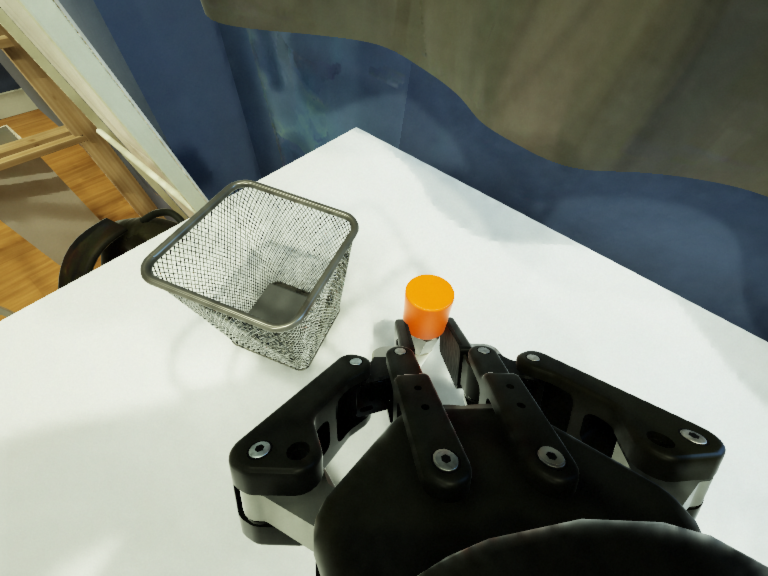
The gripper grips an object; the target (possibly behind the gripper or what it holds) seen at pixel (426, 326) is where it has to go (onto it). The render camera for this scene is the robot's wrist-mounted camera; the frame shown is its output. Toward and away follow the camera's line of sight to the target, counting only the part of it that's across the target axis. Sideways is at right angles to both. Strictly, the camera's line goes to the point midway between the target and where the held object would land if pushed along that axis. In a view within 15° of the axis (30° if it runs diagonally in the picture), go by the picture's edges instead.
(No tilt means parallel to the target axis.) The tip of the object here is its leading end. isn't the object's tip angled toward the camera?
yes

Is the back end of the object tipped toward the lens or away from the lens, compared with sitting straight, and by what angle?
Away from the lens, 5°

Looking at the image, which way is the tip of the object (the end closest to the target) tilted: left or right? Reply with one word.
right

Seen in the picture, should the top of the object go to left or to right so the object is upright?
right

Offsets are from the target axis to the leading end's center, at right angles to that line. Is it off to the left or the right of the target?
left

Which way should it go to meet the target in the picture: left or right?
Right

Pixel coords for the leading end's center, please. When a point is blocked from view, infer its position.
(424, 321)

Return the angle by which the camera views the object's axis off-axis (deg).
36

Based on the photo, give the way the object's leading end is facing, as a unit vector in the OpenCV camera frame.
[0.00, 0.66, 0.75]

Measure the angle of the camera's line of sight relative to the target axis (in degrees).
29

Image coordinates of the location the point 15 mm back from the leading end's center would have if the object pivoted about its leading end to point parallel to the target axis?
(430, 308)

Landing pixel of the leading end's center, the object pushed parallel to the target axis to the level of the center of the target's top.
(422, 325)
